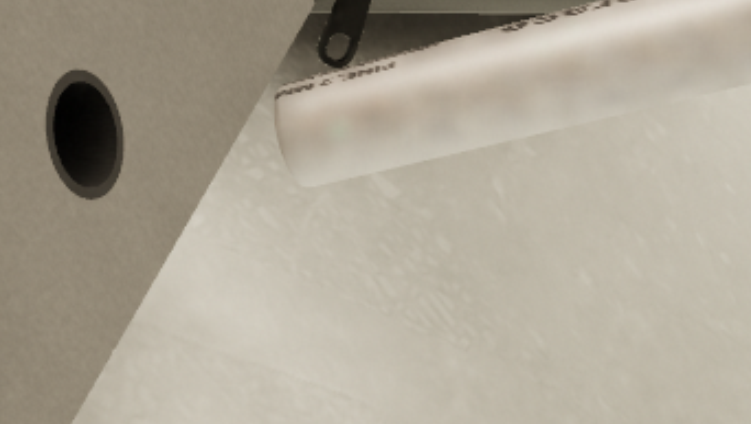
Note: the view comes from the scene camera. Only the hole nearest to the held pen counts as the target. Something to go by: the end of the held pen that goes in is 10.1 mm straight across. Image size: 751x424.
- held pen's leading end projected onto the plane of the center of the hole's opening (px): [89, 153]
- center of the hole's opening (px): [86, 135]
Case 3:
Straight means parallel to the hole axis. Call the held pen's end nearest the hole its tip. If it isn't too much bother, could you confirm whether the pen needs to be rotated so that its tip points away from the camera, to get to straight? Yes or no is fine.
Yes
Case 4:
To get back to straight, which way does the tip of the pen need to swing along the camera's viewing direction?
Away from the camera
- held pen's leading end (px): [290, 137]
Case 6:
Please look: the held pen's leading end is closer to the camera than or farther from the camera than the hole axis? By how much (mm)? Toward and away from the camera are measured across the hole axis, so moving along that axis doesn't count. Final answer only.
farther, 0.2 mm
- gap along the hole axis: 24.0 mm
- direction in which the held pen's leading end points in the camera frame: [-0.94, 0.16, 0.29]
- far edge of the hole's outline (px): [116, 132]
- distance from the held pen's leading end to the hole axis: 1.9 mm
